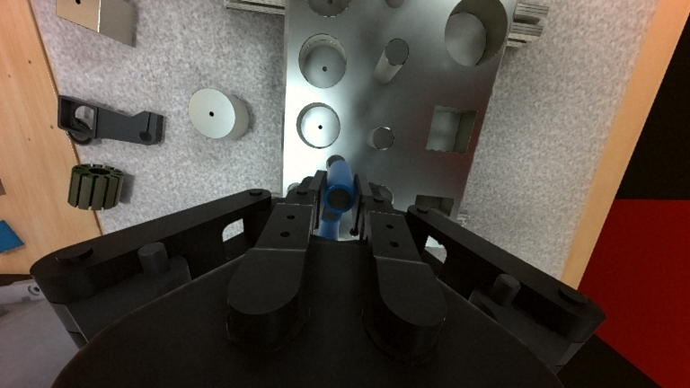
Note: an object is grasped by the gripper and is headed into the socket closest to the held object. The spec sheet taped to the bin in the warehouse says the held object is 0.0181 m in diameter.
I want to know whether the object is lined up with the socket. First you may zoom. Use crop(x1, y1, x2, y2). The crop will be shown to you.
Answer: crop(290, 130, 390, 230)
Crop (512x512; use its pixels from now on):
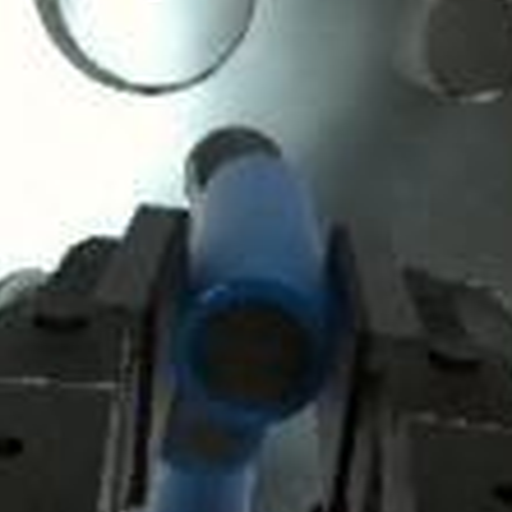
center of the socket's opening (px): (236, 179)
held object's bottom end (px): (257, 206)
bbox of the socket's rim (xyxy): [185, 127, 287, 229]
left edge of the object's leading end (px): (203, 206)
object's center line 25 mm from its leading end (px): (256, 251)
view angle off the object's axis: 15 degrees
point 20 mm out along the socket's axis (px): (231, 195)
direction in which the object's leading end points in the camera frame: [-0.01, -0.36, 0.93]
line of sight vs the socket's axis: 8 degrees

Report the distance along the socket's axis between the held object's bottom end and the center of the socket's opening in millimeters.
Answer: Can't tell exactly from nearly end-on: roughly 11 to 32 mm. A side view would settle it.
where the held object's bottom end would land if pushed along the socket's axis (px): (259, 190)

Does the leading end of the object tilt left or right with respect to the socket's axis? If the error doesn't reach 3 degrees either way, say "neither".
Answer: neither

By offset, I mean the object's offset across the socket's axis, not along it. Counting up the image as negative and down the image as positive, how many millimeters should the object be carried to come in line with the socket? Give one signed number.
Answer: -2.0 mm

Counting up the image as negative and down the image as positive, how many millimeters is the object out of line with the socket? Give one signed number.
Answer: +2.0 mm

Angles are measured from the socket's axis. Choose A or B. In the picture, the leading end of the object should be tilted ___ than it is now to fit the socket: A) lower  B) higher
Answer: A

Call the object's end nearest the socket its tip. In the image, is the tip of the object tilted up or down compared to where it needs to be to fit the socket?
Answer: up
